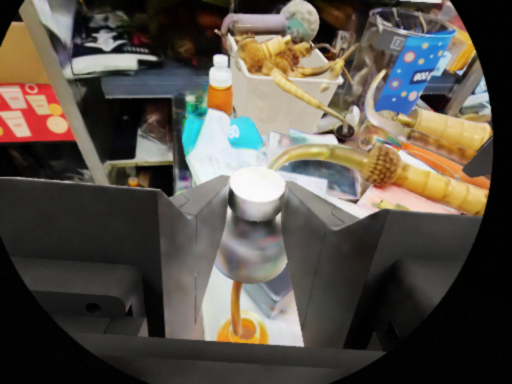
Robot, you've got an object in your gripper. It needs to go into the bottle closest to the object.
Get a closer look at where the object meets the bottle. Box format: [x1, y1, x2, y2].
[190, 284, 290, 384]
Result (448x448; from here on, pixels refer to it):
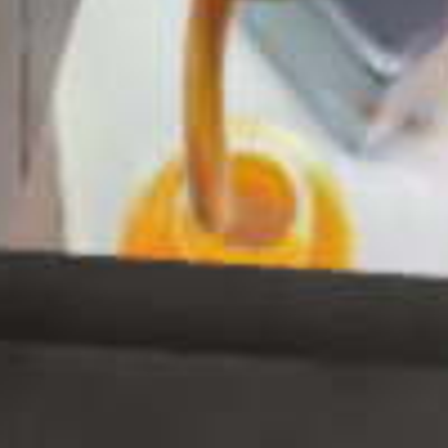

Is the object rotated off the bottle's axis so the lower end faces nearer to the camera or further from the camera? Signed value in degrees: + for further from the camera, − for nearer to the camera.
-7

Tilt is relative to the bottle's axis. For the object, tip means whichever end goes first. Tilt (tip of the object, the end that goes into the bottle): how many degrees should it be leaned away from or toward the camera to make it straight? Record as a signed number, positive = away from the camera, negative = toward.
7°

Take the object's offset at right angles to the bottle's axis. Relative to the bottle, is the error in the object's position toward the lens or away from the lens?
Toward the lens

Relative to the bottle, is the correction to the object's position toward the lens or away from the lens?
Away from the lens

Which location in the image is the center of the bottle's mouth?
(248, 199)

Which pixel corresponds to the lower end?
(211, 214)

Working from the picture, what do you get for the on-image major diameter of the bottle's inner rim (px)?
98

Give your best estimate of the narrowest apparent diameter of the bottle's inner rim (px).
91

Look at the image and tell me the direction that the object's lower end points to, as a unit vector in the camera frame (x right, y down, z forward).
[-0.09, 0.77, 0.64]

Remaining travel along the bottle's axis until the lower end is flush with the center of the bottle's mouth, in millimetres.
6.7 mm

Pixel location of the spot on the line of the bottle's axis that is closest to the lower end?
(251, 184)

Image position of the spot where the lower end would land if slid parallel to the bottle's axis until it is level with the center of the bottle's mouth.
(209, 228)
